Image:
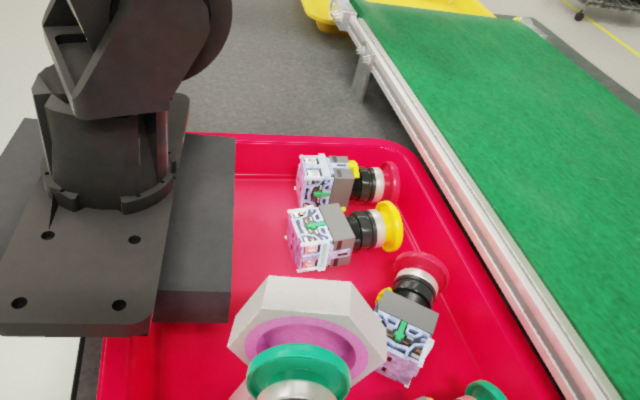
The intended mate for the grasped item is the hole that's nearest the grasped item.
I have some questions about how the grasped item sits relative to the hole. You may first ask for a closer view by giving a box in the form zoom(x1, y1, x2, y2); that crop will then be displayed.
zoom(220, 200, 420, 400)
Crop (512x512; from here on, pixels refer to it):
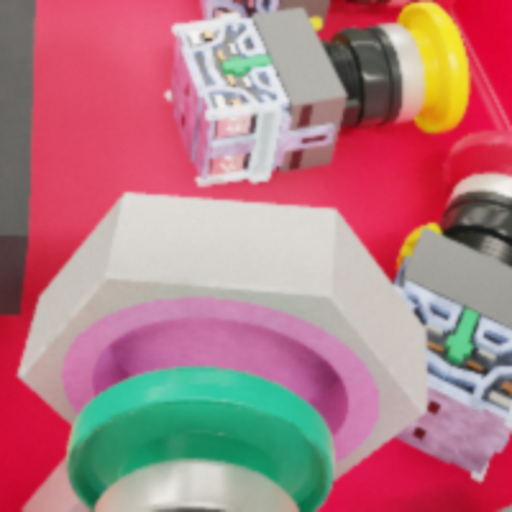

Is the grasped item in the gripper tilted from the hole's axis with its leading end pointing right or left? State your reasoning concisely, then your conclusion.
Leading end at [202, 429]
10 mm back along its center line: [199, 491]
If it were straight, that would be at [194, 491]
The difference has a component of 5.3 px right
At about 6.97 px/mm, that's 5.3 / 6.97 = 0.8 mm
Its back end leans asin(0.8 / 10) = 5° that way, so its leading end points left
=> Left

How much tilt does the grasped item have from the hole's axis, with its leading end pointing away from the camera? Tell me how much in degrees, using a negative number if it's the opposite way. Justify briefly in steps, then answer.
Leading end at [202, 429]
10 mm back along its center line: [199, 491]
If it were straight, that would be at [194, 491]
The difference has a component of 1.3 px towards the camera
At about 3.55 px/mm, that's 1.3 / 3.55 = 0.4 mm
Its back end leans asin(0.4 / 10) = 2° that way, so its leading end points away from the camera
=> 2

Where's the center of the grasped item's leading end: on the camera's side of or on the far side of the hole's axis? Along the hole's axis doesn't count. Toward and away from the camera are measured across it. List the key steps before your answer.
Leading end at [202, 429], hole at [219, 396]
Gap along the axis ≈ 10.8 mm
Pushed straight in, it lands at [211, 367]
Its miss has a component of 28.0 px towards the camera
Scale that way ≈ 3.58 px/mm
Offset = 28.0 / 3.58 = 7.8 mm
=> Camera's side

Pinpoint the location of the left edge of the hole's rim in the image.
[92, 378]

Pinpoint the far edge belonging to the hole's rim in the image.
[210, 463]

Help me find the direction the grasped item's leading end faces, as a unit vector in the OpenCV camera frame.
[0.02, -0.62, 0.79]

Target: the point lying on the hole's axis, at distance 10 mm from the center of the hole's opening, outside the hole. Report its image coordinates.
[211, 453]

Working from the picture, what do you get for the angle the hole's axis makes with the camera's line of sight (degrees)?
58 deg
